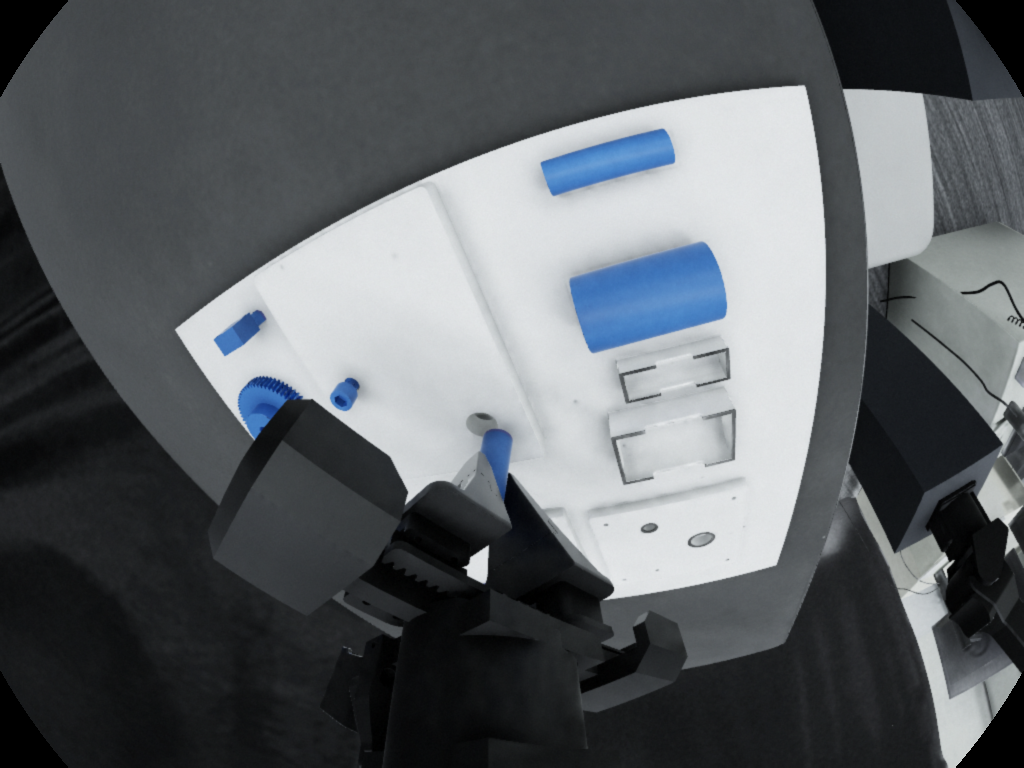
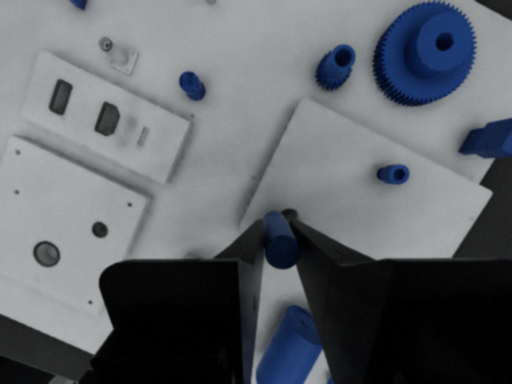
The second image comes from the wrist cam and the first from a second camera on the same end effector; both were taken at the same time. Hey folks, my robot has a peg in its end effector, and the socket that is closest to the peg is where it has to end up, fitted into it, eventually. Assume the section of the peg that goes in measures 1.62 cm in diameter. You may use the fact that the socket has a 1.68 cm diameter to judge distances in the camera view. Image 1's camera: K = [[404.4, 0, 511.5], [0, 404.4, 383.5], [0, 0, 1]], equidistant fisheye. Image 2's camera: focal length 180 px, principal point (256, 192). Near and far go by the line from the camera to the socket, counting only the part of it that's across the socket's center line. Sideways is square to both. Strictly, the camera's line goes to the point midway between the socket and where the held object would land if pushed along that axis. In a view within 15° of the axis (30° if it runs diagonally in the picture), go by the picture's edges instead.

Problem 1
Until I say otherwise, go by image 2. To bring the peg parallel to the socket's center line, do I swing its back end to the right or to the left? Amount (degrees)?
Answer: 1 degree left
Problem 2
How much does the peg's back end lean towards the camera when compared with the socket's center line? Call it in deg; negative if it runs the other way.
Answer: -1
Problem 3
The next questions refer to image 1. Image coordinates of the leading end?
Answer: (498, 439)
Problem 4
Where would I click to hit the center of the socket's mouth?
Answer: (481, 425)
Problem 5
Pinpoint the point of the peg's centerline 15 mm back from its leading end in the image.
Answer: (493, 459)
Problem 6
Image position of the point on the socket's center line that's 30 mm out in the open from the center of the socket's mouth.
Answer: (471, 467)
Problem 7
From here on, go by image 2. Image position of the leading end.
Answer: (273, 221)
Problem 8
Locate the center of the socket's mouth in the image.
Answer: (289, 220)
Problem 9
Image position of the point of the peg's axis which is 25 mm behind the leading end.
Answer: (277, 233)
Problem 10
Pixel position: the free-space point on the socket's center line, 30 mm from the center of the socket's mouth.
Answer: (298, 234)
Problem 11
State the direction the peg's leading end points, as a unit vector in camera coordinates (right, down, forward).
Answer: [0.00, -0.12, 0.99]
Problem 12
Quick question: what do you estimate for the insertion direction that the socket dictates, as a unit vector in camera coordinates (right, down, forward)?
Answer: [0.02, -0.11, 0.99]
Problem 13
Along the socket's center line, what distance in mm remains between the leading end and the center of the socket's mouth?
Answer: 2 mm
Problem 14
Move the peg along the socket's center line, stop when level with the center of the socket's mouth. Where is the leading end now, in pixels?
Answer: (273, 220)
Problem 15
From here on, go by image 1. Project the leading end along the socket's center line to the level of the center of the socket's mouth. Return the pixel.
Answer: (498, 436)
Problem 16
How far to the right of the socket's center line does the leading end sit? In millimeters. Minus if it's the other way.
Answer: 10
